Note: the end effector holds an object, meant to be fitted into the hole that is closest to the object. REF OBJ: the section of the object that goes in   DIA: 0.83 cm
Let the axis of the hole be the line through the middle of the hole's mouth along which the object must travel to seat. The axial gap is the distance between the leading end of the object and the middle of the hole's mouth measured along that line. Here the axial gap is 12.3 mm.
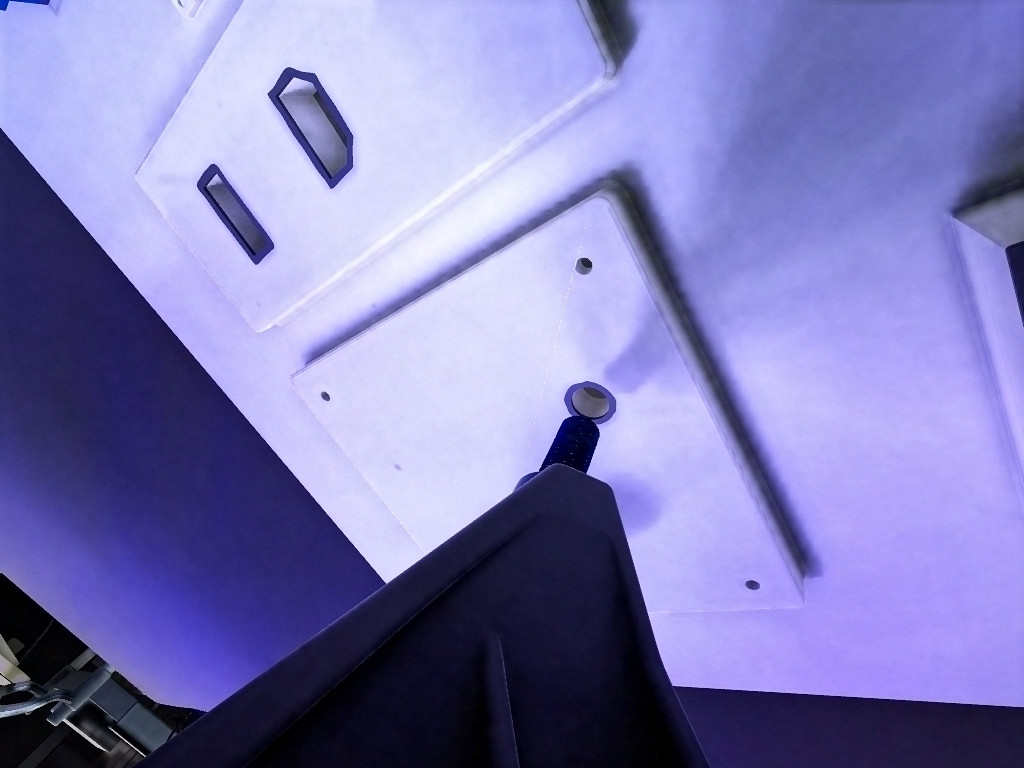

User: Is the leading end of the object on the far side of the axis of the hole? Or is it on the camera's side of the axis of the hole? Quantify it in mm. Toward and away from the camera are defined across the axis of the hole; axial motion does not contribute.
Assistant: Camera's side, 1.7 mm
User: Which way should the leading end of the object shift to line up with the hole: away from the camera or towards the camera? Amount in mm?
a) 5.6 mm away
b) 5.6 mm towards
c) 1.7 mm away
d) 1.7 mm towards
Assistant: c
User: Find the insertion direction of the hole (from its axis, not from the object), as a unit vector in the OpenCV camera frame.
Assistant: [0.37, -0.50, 0.78]
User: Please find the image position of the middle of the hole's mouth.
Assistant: [589, 403]
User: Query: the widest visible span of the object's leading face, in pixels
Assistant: 40 px
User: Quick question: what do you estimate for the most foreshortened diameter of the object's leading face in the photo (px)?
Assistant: 30 px
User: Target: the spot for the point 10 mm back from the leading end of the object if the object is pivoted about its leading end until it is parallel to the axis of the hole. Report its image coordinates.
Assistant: [566, 461]
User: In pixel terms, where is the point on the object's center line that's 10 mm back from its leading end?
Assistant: [566, 461]
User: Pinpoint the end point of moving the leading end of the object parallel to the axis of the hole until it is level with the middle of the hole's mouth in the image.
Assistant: [594, 399]
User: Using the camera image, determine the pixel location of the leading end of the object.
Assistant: [580, 430]
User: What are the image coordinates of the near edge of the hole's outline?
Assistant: [596, 389]
